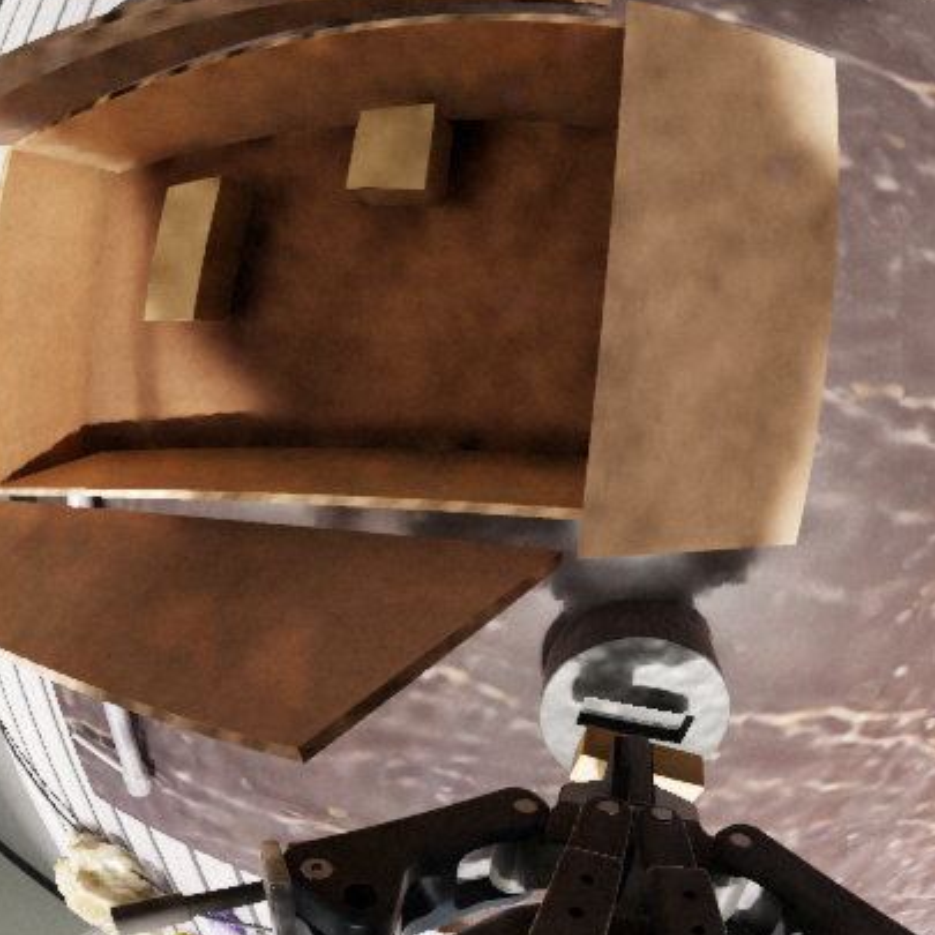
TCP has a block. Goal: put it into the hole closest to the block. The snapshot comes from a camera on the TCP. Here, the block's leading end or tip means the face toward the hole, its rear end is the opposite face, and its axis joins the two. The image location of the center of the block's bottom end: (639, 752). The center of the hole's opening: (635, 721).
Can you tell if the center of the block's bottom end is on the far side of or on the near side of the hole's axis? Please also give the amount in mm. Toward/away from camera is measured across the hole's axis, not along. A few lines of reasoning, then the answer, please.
Leading end at (639, 752), hole at (635, 721)
Gap along the axis ≈ 23.1 mm
Pushed straight in, it lands at (636, 713)
Its miss has a component of 7.8 px to the near side
Scale that way ≈ 2.12 px/mm
Offset = 7.8 / 2.12 = 3.7 mm
Answer: near side, 3.7 mm

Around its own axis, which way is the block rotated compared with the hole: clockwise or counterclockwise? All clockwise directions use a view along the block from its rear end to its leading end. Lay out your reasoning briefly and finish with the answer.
Across its leading end, its midline runs from (581, 735) to (695, 767)
Matched to the hole, that would run from (580, 737) to (696, 765)
So it's rolled about 3° clockwise
Answer: clockwise

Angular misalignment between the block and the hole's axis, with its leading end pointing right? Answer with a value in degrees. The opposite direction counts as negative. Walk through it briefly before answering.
Leading end at (639, 752)
10 mm back along its center line: (637, 773)
If it were straight, that would be at (641, 772)
The difference has a component of 3.4 px left
At about 3.09 px/mm, that's 3.4 / 3.09 = 1.1 mm
Its rear end leans asin(1.1 / 10) = 6° that way, so its leading end points right
Answer: +6
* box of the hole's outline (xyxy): [575, 694, 695, 744]
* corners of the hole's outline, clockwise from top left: (584, 694), (695, 716), (682, 744), (575, 724)
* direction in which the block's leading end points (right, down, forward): [0.21, -0.41, 0.89]
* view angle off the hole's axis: 37°
